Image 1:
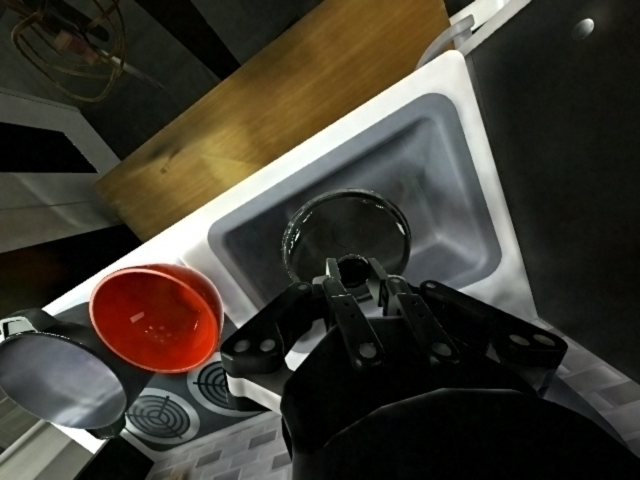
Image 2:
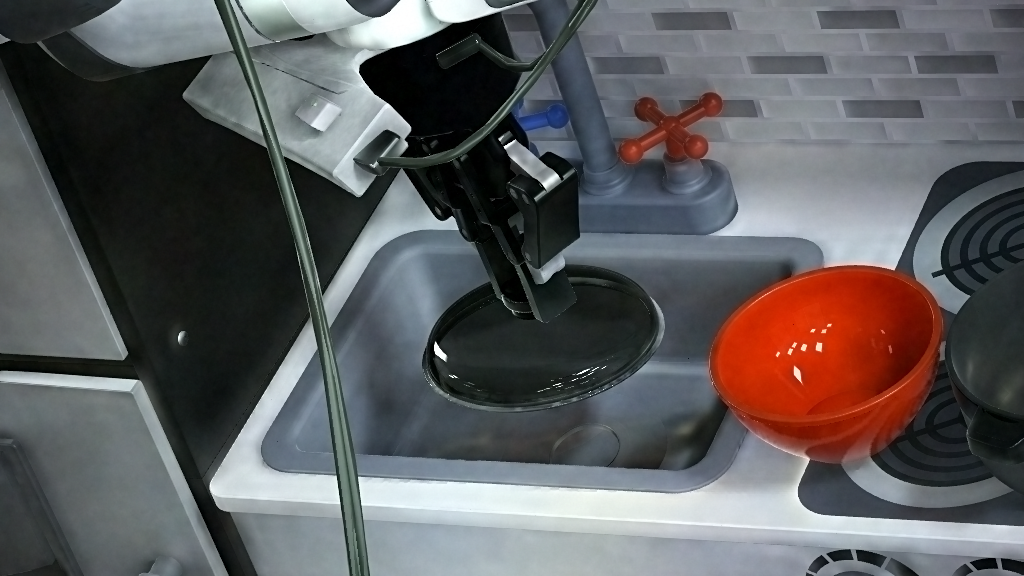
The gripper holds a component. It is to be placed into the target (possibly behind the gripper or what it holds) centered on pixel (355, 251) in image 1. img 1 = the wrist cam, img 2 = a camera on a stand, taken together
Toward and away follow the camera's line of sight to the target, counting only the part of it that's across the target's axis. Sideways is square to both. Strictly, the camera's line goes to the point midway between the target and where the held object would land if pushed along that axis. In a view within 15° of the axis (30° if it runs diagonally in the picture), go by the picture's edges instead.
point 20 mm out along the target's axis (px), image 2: (531, 321)
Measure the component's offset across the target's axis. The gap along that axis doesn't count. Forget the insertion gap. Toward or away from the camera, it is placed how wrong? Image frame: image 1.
Too much toward the camera
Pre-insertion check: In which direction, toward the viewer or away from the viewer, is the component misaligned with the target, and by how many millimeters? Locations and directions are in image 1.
Toward the viewer, 7.0 mm
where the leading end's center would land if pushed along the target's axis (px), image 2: (549, 363)
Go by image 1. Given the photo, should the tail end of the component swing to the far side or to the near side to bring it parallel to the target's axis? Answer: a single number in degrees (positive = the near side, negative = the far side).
9
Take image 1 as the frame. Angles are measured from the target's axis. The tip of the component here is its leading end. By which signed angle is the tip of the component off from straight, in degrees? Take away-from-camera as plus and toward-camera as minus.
-9°
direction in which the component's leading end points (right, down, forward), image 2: [0.19, 0.85, 0.50]
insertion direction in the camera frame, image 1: [0.02, -0.31, 0.95]
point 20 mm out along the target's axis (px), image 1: (358, 259)
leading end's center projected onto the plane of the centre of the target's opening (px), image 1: (345, 247)
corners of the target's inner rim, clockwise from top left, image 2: (403, 245), (801, 254), (698, 471), (282, 450)
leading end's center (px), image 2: (543, 346)
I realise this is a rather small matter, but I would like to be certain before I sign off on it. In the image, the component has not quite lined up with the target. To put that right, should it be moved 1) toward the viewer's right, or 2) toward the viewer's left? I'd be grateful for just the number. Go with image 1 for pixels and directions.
1
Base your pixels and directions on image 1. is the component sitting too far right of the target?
no
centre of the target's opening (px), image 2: (542, 352)
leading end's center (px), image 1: (346, 251)
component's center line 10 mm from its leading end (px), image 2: (539, 329)
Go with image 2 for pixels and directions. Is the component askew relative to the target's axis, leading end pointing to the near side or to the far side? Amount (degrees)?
6° to the near side
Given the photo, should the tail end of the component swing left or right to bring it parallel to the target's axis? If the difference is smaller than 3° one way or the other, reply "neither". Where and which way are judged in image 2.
left
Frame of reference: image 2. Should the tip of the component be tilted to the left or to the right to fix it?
The tip should be tilted to the right.
